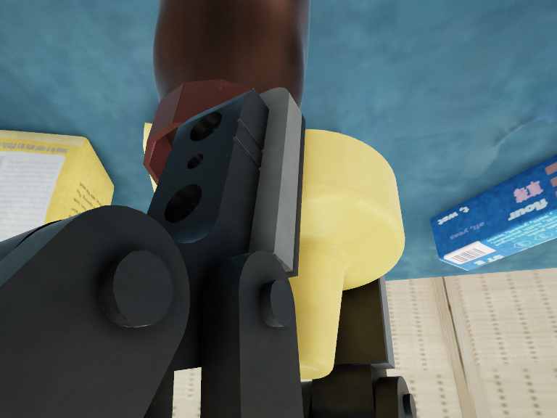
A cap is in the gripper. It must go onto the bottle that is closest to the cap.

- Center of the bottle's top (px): (215, 172)
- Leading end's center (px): (306, 195)
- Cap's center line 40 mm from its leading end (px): (300, 373)
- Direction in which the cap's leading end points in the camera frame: [0.07, -0.79, 0.60]
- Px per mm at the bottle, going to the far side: 2.5
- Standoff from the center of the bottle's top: 6.8 mm
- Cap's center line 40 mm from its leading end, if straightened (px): (306, 376)
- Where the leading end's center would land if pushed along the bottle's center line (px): (306, 173)
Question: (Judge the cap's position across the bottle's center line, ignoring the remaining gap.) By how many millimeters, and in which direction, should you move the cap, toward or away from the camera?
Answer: 3.2 mm away from the camera
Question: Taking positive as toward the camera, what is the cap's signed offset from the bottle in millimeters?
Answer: +3.2 mm
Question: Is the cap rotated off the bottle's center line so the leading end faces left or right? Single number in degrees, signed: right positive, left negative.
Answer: 2
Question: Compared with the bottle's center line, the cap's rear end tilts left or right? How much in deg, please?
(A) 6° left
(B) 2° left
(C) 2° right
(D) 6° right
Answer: B
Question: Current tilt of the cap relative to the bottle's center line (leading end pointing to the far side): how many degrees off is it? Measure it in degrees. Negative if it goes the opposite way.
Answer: 3
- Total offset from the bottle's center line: 22.9 mm
